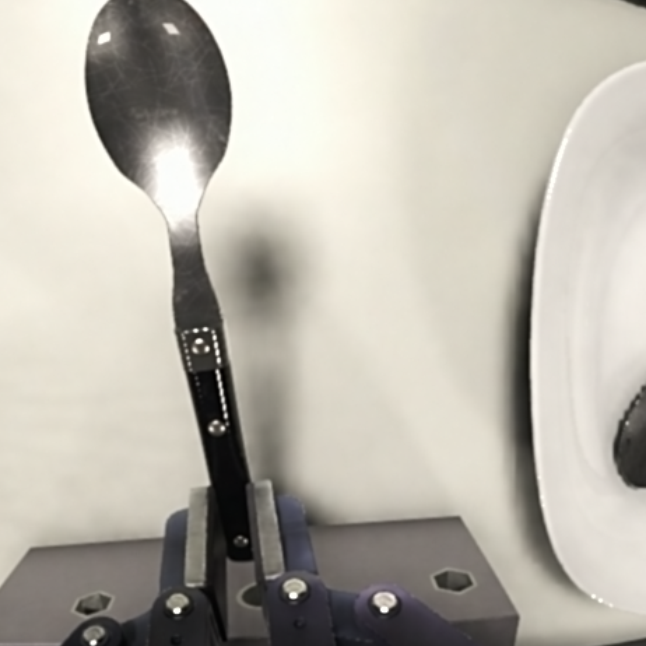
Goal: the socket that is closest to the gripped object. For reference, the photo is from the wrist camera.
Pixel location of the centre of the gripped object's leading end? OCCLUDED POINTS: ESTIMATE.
(246, 559)

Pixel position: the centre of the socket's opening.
(269, 594)

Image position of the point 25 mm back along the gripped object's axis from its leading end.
(234, 499)

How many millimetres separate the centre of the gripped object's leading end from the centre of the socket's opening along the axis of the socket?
11.6 mm

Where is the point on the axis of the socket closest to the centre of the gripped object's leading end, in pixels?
(265, 562)

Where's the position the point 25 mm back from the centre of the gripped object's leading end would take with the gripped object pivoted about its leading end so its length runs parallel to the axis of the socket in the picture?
(236, 484)

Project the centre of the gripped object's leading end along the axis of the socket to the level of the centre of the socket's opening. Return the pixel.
(250, 590)

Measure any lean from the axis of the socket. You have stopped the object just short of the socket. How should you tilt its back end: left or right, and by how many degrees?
Right, 2°

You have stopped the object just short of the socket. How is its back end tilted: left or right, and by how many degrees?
Left, 2°

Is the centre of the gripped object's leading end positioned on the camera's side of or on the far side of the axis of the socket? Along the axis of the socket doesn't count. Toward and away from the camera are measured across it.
Far side

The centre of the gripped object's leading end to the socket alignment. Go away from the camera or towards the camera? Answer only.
Towards

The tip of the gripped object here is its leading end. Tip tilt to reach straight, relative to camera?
19° toward the camera.

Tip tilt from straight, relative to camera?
19° away from the camera.

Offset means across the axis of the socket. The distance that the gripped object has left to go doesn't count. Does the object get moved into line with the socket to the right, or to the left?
right

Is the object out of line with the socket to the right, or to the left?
left
